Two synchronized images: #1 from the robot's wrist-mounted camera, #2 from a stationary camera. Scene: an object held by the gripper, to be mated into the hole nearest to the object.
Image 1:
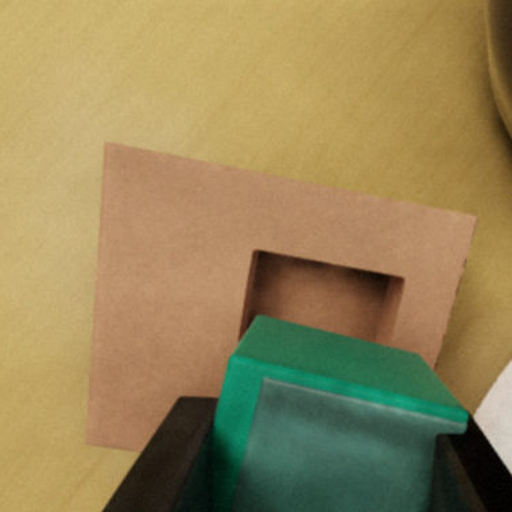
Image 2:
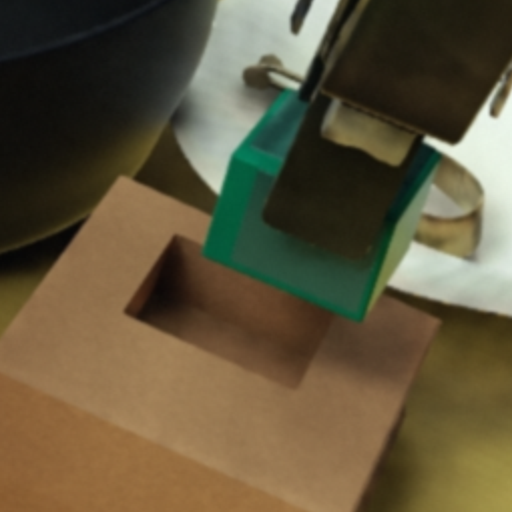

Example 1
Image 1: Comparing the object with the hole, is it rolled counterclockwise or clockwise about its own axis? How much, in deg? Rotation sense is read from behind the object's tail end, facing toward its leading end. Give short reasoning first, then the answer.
Across its leading end, its midline runs from (237, 394) to (396, 432)
Matched to the hole, that would run from (237, 399) to (397, 427)
So it's rolled about 3° clockwise
Final answer: 3° clockwise

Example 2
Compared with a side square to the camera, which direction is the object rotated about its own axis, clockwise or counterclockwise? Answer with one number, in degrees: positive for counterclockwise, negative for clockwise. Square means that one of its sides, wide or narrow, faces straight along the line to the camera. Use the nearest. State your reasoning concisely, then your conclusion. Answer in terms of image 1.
Across its leading end, its midline runs from (237, 394) to (396, 432)
Square to the camera, that would run from (236, 415) to (399, 411)
So it's rolled about 16° clockwise
Final answer: -16

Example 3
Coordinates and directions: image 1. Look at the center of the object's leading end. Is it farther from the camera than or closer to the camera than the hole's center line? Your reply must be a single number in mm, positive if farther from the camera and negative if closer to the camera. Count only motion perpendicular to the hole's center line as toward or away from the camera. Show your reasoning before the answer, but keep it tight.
Image 1: leading end at (317, 413), hole at (315, 338)
Image 2: leading end at (306, 254), hole at (234, 309)
Let g be the gap along the axis, d the offset away from image 1's camera, and s the offset to the right in image 1
s ≈ -0.3 mm
In image 1 it looks 15.1 mm out along the axis: 0.35 g + 0.94 d = 15.1
In image 2 it looks 16.0 mm out along the axis: 0.85 g + 0.08 d + 0.53 s = 16.0
Solving: g = 18.1 mm, d = 9.3 mm
Final answer: 9.3

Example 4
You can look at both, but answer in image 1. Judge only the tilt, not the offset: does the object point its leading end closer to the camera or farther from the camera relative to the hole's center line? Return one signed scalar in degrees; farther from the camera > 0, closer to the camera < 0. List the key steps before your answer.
If it were straight, the object would be seen about 31° from end-on
It's seen about 27° from end-on
Its tail end leans 31 - 27 = 4° closer to the camera, so its leading end points farther from the camera
Final answer: 4
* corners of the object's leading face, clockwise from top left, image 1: (257, 312), (421, 353), (373, 505), (219, 470)
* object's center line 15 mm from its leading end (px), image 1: (319, 457)
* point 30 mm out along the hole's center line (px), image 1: (318, 402)
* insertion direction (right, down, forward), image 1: [-0.02, -0.23, 0.97]
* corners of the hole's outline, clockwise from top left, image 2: (175, 232), (340, 306), (295, 391), (121, 313)
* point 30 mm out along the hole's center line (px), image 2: (282, 192)
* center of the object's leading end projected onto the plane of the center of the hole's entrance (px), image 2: (277, 323)
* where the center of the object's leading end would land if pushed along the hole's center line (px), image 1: (316, 374)
